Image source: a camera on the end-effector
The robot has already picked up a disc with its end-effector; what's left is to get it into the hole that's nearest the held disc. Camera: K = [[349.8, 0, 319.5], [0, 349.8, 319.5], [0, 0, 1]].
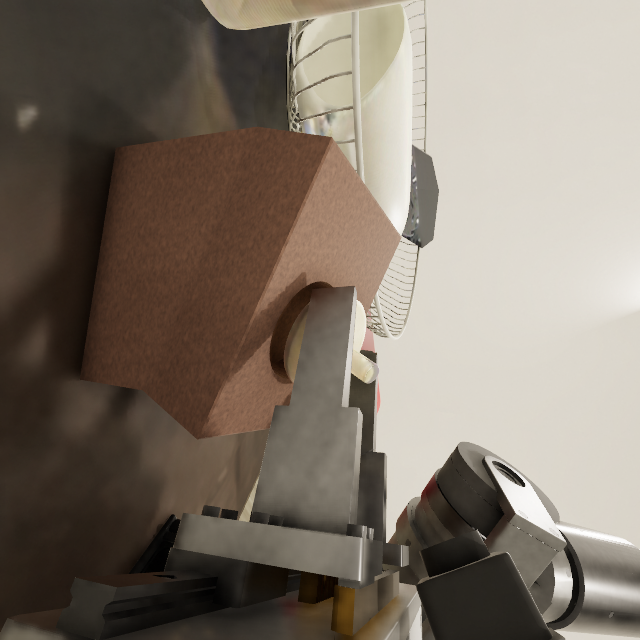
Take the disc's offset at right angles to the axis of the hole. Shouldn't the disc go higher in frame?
Yes
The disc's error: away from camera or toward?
Away from the camera.
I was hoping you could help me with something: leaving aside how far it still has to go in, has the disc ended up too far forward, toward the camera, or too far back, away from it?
back
